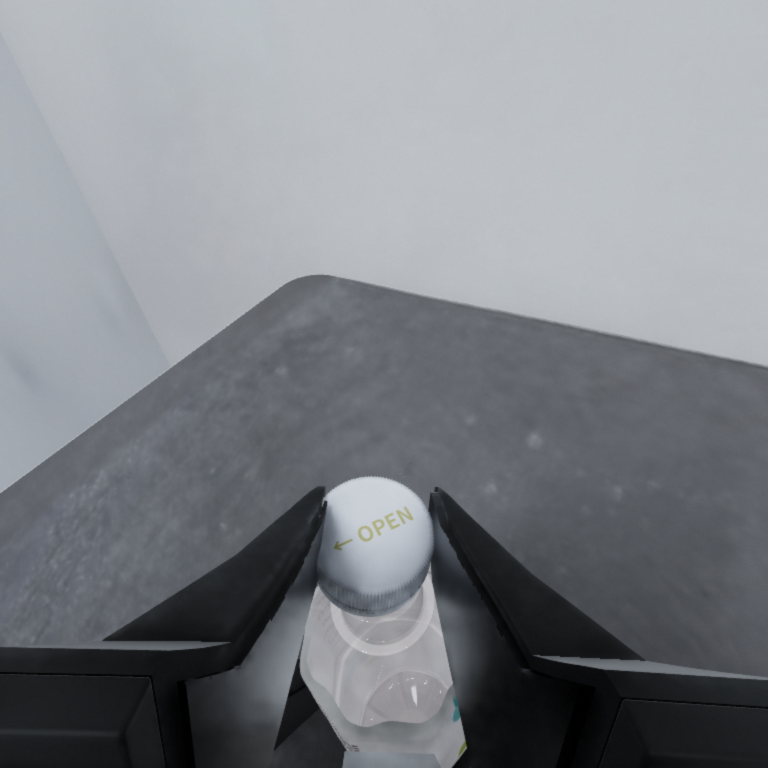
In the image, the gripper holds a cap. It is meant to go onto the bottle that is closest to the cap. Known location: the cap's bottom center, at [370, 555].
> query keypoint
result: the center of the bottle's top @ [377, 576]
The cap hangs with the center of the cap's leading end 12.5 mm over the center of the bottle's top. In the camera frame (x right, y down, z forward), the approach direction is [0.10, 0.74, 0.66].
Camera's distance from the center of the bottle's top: 13.7 cm
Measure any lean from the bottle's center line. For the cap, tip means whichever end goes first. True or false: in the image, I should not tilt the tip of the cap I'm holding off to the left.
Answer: True
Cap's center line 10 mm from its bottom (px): [371, 538]
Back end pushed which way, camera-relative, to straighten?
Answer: Away from the camera.
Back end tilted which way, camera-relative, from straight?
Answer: Toward the camera.
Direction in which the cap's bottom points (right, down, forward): [-0.06, 0.69, 0.72]
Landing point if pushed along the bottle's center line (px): [375, 577]
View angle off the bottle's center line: 26 deg
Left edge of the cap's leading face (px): [312, 568]
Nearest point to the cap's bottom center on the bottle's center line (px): [372, 554]
